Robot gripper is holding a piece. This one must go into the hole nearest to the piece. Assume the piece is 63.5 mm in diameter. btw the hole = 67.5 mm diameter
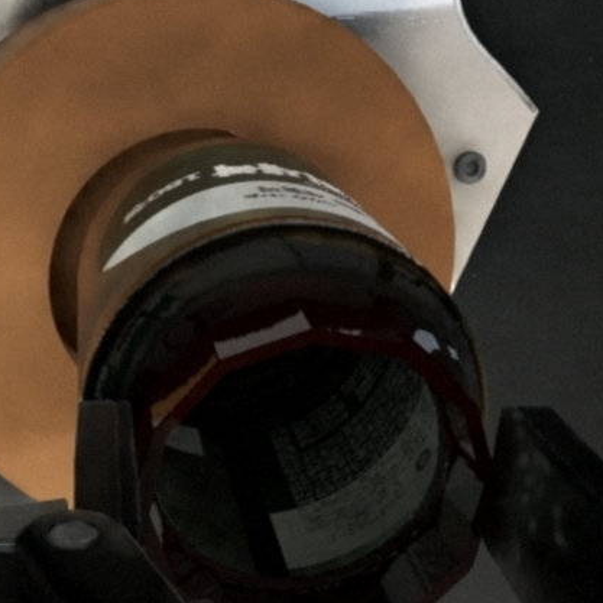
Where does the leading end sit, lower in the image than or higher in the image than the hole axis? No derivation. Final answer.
Higher
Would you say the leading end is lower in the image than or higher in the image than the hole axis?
Higher
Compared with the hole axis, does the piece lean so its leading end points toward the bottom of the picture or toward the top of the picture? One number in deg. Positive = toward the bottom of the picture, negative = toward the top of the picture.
-2.6
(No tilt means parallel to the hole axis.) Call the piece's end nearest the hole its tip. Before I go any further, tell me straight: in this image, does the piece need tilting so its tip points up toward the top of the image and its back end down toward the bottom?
No
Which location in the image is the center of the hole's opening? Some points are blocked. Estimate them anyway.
[194, 278]
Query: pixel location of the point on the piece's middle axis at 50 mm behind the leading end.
[251, 350]
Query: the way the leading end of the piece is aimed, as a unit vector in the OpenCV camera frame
[-0.02, -0.35, 0.94]
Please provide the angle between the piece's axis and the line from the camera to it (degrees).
16.7°
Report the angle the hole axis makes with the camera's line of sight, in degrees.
19.8°
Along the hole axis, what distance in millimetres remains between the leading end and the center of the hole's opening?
10 mm
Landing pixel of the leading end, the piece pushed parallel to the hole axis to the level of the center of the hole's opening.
[208, 269]
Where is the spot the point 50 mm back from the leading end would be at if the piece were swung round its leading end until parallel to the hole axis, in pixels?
[297, 337]
